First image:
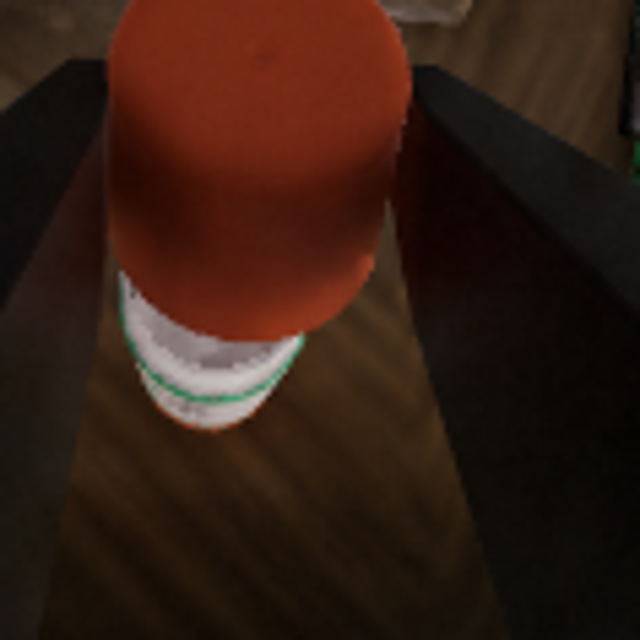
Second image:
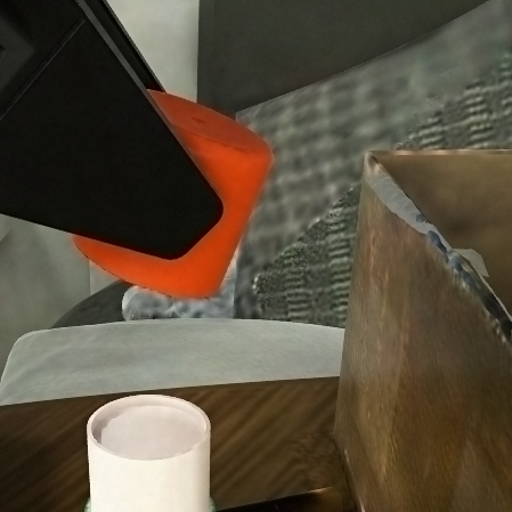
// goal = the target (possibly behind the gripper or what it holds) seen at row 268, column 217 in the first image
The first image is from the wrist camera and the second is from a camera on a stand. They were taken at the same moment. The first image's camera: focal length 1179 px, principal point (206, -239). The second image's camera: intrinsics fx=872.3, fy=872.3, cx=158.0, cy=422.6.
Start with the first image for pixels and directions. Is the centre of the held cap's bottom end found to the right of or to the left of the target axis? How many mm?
Right, 1.9 mm
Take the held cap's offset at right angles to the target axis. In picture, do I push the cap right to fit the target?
No
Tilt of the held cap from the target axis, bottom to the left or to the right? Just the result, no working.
Left
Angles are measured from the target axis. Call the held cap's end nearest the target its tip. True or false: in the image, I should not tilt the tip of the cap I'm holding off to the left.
True
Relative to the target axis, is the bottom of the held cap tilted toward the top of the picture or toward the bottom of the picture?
Down
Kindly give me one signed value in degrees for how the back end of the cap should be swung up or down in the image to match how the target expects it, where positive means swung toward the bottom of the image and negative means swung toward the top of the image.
+21°
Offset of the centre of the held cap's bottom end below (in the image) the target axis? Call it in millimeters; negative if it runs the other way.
-0.1
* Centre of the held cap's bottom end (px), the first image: (243, 209)
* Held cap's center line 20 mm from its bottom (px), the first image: (257, 76)
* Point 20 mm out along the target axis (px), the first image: (221, 236)
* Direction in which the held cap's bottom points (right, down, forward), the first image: [-0.04, 0.80, 0.60]
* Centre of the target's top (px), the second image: (148, 425)
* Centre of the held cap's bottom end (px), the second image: (146, 258)
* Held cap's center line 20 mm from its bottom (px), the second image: (190, 140)
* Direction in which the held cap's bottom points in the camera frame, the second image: [-0.35, 0.80, 0.49]
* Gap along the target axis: 33.4 mm
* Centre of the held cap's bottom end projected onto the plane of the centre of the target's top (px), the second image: (149, 430)
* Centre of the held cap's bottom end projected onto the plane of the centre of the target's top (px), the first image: (233, 267)
